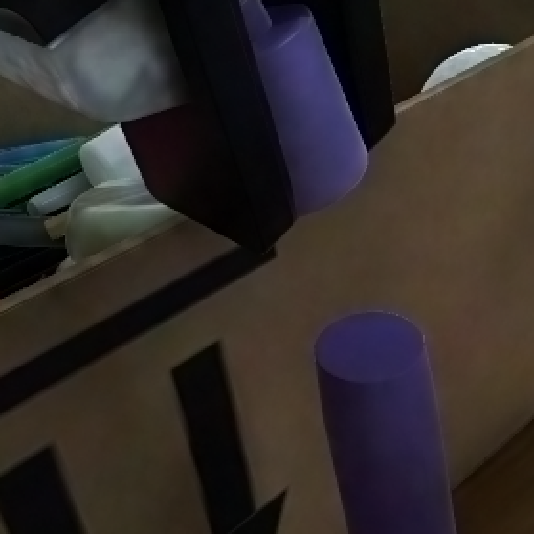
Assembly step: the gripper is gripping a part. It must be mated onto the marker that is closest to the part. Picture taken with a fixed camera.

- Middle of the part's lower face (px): [312, 181]
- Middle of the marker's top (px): [368, 343]
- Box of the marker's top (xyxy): [312, 310, 424, 381]
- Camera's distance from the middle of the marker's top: 11.0 cm
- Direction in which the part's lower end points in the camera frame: [0.43, 0.80, 0.42]
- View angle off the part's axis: 61°
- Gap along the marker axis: 26.3 mm
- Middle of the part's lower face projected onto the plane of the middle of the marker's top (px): [341, 347]
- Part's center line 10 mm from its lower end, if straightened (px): [299, 108]
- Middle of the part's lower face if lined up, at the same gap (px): [342, 176]
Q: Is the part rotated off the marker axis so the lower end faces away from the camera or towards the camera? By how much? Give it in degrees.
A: Away, 5°
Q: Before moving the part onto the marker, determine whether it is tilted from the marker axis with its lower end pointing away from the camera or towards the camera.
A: Away
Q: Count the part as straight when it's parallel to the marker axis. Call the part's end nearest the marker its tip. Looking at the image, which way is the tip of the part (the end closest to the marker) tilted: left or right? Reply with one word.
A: right
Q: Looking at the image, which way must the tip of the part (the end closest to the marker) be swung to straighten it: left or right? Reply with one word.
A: left
